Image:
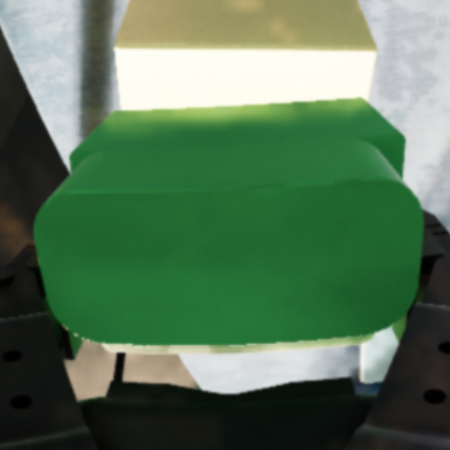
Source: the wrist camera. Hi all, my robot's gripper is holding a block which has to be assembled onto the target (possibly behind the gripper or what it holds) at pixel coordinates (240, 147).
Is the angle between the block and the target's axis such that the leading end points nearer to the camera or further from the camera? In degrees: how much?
Further, 25°
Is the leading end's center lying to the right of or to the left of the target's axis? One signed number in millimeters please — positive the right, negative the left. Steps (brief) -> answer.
Leading end at (238, 217), target at (240, 147)
Gap along the axis ≈ 24.5 mm
Pushed straight on, it lands at (239, 154)
Its miss has a component of 0.8 px to the left
Scale that way ≈ 3.34 px/mm
Offset = 0.8 / 3.34 = 0.2 mm
=> -0.2
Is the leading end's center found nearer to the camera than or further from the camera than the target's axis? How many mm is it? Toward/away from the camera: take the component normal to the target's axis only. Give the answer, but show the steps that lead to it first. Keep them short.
Leading end at (238, 217), target at (240, 147)
Gap along the axis ≈ 24.5 mm
Pushed straight on, it lands at (239, 154)
Its miss has a component of 7.4 px further from the camera
Scale that way ≈ 2.42 px/mm
Offset = 7.4 / 2.42 = 3.1 mm
=> Further, 3.1 mm
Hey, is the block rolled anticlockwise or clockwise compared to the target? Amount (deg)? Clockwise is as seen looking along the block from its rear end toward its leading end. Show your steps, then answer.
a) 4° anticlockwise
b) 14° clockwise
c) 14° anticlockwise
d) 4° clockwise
Across its leading end, its midline runs from (113, 219) to (364, 208)
Matched to the target, that would run from (112, 212) to (363, 216)
So it's rolled about 4° anticlockwise
=> a
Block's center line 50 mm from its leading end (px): (235, 330)
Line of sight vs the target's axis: 43°
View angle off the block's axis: 25°
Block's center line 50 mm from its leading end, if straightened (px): (232, 393)
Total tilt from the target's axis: 25°
